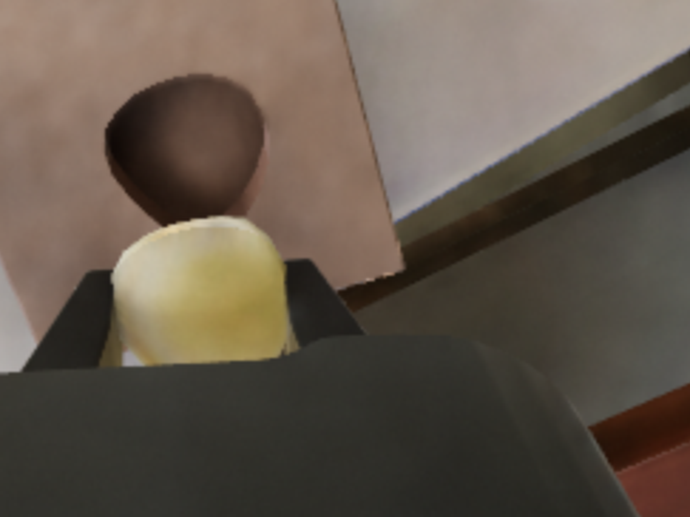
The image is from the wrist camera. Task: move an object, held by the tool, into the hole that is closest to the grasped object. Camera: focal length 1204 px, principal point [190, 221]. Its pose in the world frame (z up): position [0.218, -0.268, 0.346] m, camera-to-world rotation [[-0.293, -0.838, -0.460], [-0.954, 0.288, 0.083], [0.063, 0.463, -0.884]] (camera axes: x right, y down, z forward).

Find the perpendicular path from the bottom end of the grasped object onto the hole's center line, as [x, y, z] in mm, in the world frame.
[5.0, -1.4, 0.0]
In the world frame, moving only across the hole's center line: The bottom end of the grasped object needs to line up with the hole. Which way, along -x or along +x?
+x
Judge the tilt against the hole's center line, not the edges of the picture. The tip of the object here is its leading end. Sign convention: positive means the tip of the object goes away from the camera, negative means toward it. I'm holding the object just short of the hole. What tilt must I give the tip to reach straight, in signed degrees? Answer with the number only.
3.5
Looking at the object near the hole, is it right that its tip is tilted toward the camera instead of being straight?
Yes
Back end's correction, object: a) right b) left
a
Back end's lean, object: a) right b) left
b
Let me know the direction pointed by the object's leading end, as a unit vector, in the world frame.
[0.05, -0.07, -1.00]
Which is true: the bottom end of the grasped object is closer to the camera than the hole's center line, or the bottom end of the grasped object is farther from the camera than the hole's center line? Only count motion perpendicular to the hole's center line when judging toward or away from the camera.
Farther
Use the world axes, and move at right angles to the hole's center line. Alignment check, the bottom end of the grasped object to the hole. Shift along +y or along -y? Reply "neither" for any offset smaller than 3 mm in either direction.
neither
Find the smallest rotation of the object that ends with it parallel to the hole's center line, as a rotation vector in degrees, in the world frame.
[4, 3, 0]
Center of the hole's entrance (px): [192, 160]
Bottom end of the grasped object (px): [208, 290]
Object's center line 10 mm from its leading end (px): [210, 332]
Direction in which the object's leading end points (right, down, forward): [-0.01, -0.52, 0.85]
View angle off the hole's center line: 25.0°
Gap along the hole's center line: 32.7 mm
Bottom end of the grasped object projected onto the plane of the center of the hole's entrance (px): [193, 188]
